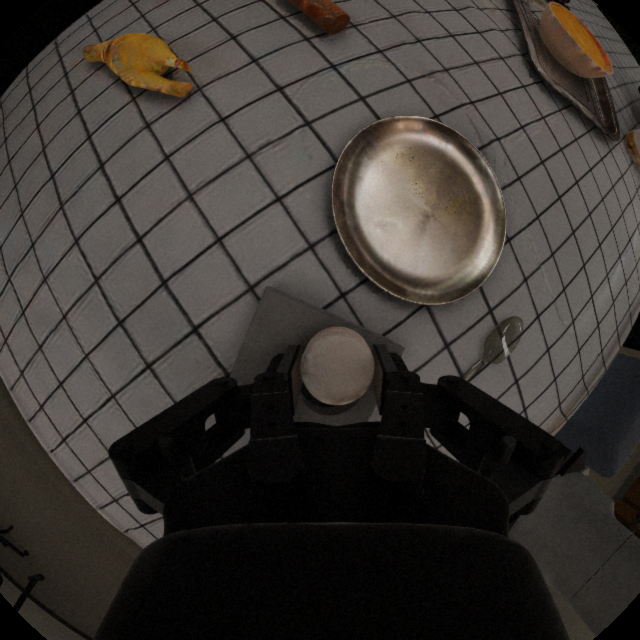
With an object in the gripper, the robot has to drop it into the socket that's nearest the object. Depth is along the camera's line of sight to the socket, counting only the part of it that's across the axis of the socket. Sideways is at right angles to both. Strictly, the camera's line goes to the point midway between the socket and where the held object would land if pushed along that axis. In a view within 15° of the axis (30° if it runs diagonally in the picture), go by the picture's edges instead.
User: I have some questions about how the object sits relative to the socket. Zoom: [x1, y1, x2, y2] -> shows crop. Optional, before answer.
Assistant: [210, 230, 420, 440]
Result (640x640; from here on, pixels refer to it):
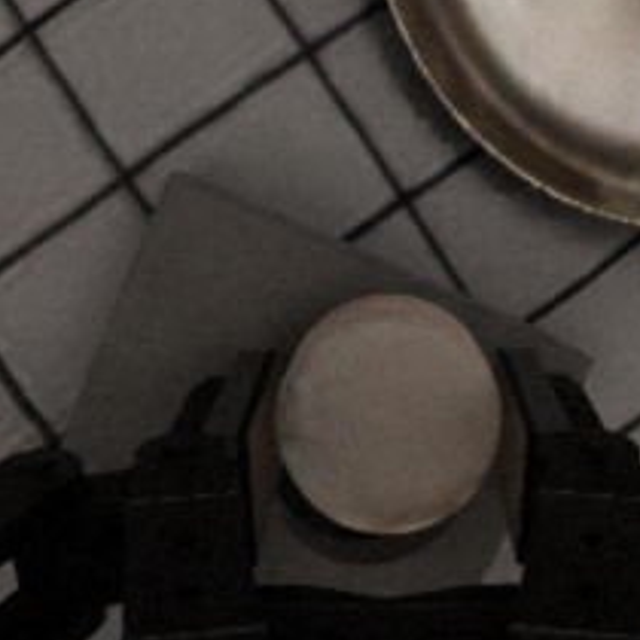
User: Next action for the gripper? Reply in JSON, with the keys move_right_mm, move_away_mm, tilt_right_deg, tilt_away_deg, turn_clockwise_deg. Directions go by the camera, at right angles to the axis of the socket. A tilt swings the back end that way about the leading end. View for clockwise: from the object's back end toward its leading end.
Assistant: {"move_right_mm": -8.3, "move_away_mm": 14.4, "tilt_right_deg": 8, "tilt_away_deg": 5, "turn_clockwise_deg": 0}
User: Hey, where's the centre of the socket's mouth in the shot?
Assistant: [372, 468]
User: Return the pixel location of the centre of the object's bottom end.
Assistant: [388, 399]
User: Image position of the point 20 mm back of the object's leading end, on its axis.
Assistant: [387, 431]
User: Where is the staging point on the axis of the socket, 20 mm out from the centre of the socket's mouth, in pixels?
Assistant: [388, 508]
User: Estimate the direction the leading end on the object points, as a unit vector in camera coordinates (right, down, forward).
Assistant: [0.06, -0.12, 0.99]
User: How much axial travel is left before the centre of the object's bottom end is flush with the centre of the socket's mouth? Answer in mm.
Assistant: 8 mm
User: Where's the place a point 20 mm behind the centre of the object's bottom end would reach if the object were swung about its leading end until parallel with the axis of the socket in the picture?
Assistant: [407, 433]
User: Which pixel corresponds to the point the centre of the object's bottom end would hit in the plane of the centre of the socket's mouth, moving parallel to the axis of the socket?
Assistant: [381, 387]
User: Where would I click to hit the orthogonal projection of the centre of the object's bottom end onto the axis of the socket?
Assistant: [378, 482]
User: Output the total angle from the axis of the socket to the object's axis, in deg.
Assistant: 9°
